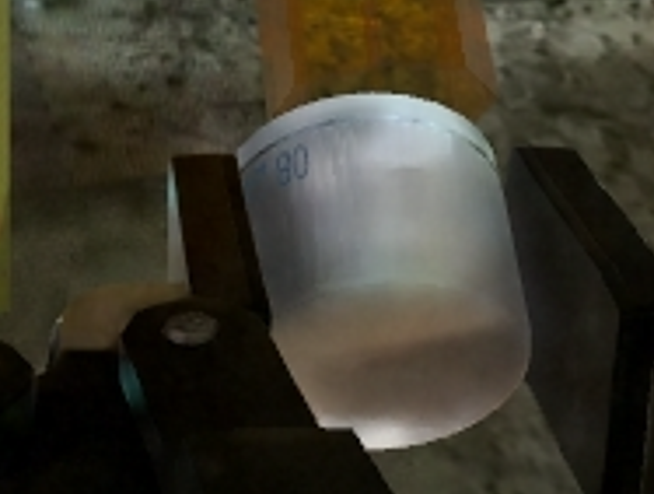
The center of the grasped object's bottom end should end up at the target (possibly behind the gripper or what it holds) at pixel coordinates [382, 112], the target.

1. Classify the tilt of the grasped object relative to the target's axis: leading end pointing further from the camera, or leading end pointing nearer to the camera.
Further
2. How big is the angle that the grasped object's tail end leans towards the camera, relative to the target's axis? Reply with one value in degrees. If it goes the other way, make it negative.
+19.0
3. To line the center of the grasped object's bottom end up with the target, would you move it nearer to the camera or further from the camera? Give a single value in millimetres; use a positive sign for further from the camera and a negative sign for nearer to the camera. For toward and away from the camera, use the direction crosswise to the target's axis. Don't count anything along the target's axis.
-3
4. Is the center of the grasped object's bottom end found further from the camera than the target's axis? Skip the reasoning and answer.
Yes
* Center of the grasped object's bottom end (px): [358, 188]
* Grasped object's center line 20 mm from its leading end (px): [380, 337]
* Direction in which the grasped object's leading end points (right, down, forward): [0.02, -0.65, 0.76]
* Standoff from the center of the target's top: 7 mm
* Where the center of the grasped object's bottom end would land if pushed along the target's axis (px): [349, 129]
